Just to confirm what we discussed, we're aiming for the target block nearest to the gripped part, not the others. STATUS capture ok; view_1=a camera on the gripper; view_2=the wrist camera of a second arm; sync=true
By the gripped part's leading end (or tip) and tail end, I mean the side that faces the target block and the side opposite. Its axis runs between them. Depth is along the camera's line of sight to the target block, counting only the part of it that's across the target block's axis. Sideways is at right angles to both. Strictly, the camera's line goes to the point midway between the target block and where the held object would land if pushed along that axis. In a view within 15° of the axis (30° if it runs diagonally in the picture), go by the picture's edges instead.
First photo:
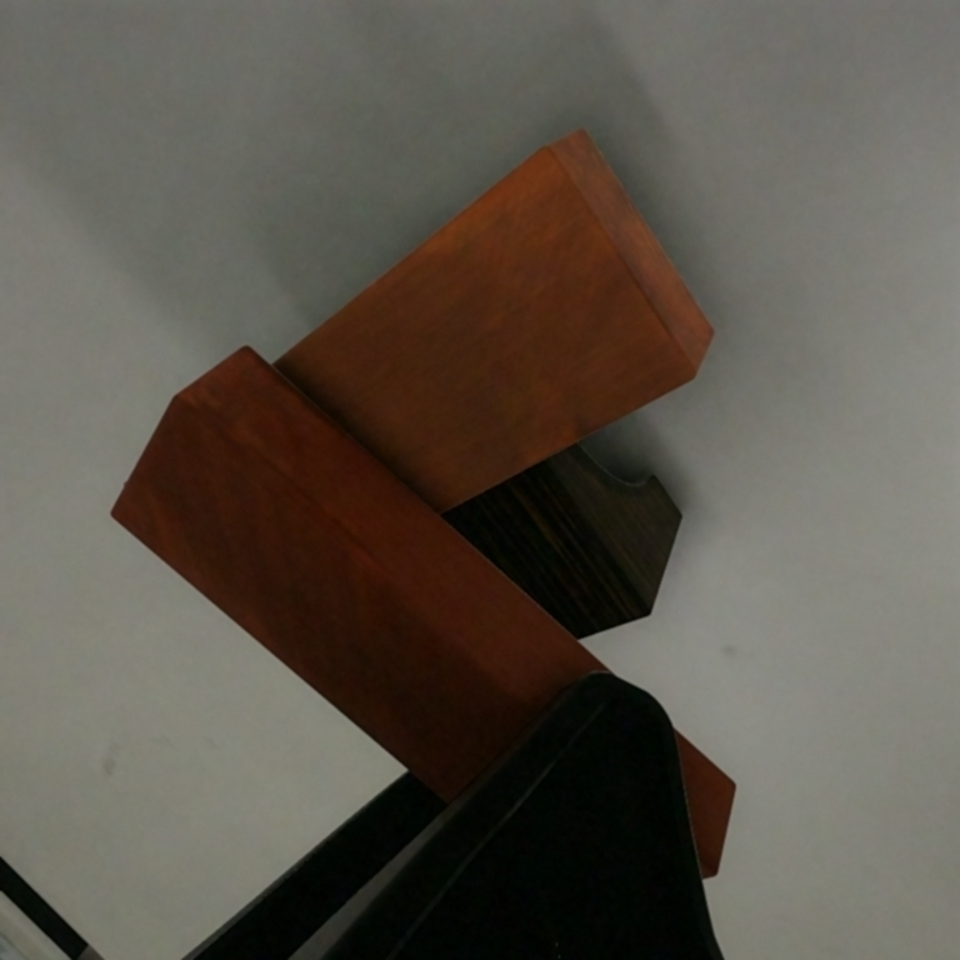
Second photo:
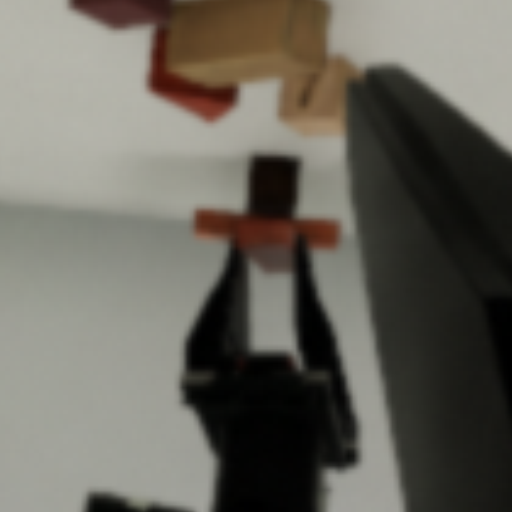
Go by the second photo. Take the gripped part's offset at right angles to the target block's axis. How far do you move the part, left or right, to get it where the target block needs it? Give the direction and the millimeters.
3.7 mm left

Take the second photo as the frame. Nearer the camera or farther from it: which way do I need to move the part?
Nearer the camera.

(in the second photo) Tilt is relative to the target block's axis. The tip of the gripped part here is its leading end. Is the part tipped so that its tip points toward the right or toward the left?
Its tip points toward the left.

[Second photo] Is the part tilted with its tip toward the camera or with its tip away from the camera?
It's tilted 2.3° with its tip away from the camera.

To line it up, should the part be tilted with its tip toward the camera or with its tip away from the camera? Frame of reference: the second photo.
Tilt it 2.3° with its tip toward the camera.
